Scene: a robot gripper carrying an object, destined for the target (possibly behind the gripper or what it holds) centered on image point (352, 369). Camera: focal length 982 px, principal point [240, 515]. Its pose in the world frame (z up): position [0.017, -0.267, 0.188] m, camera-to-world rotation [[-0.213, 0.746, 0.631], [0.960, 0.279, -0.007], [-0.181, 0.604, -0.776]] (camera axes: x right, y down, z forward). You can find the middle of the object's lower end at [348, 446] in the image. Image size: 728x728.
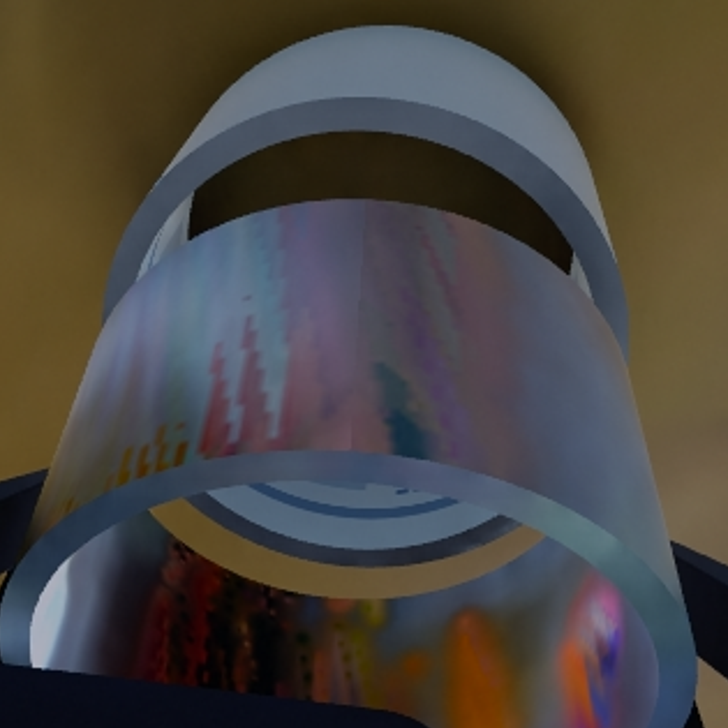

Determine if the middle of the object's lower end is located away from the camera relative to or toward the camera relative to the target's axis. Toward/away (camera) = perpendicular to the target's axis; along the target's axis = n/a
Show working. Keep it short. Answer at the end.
Leading end at [348, 446], target at [352, 369]
Gap along the axis ≈ 13.4 mm
Pushed straight on, it lands at [355, 402]
Its miss has a component of 31.9 px away from the camera
Scale that way ≈ 5.26 px/mm
Offset = 31.9 / 5.26 = 6.1 mm
So: away

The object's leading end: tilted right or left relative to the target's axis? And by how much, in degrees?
left, 4°

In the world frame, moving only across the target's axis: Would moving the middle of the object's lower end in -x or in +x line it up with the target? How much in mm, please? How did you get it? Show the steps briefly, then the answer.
Move right ≈ -1.4 mm, along [-0.13, 0.99, 0.00]
Move away from the camera ≈ -6.1 mm, along [0.99, 0.13, 0.00]
x: -1.4 × -0.13 + -6.1 × 0.99 = -5.9 mm
So: -x, 5.9 mm

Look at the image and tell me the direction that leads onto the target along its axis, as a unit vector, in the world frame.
[0.00, 0.00, -1.00]

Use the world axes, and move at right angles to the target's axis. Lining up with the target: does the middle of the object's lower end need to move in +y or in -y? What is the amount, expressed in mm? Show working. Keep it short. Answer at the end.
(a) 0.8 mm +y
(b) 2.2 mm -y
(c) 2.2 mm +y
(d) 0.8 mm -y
Move right ≈ -1.4 mm, along [-0.13, 0.99, 0.00]
Move away from the camera ≈ -6.1 mm, along [0.99, 0.13, 0.00]
y: -1.4 × 0.99 + -6.1 × 0.13 = -2.2 mm
So: b

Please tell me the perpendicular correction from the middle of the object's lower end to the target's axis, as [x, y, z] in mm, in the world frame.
[-5.8, -2.2, 0.0]

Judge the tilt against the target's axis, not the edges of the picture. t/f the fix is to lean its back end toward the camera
true

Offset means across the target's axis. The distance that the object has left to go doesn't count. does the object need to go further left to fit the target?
yes

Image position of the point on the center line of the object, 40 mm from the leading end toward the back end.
[334, 654]

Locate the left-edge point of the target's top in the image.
[100, 327]

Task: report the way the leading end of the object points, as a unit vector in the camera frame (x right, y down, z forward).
[0.12, -0.72, 0.68]

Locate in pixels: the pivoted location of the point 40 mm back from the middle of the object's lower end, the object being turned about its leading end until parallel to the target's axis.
[317, 621]
